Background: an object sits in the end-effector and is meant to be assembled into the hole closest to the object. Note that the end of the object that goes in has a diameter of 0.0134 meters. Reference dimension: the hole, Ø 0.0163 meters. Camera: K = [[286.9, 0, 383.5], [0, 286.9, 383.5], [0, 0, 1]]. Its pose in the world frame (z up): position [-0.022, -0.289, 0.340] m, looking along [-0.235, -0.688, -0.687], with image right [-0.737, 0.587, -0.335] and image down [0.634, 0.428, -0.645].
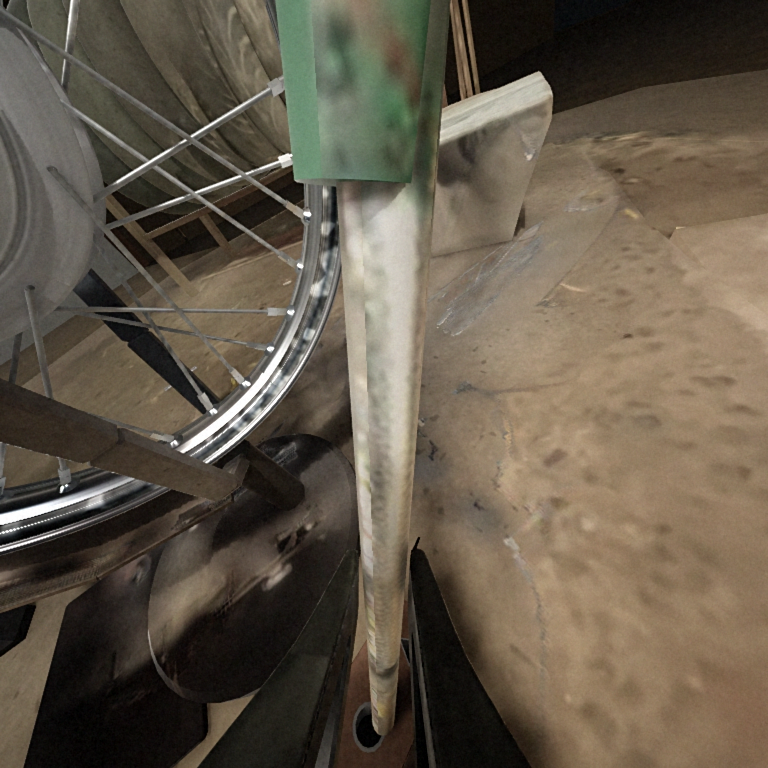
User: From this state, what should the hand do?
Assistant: Shift the object 8.5 mm left and 2.7 mm down in the image. Then push it straight in.
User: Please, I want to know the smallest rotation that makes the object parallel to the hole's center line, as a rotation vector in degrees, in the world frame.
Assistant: [-1, 0, 0]
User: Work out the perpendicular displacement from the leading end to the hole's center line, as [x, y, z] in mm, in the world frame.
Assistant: [7.6, -2.8, 3.6]
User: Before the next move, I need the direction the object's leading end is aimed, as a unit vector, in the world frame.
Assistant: [0.43, 0.01, -0.90]
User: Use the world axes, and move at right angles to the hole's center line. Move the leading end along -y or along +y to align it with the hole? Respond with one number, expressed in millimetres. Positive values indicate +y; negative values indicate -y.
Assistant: -2.8
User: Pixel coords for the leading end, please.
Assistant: (383, 718)
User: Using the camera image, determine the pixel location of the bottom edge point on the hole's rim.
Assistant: (368, 748)
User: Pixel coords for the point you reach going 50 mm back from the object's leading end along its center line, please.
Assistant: (383, 692)
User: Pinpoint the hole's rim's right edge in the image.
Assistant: (383, 725)
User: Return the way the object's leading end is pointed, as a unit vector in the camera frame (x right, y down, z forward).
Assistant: [-0.01, 0.86, 0.51]
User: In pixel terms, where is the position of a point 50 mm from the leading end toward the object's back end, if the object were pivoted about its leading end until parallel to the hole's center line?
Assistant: (384, 694)
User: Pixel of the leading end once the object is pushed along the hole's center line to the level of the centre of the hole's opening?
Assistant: (383, 719)
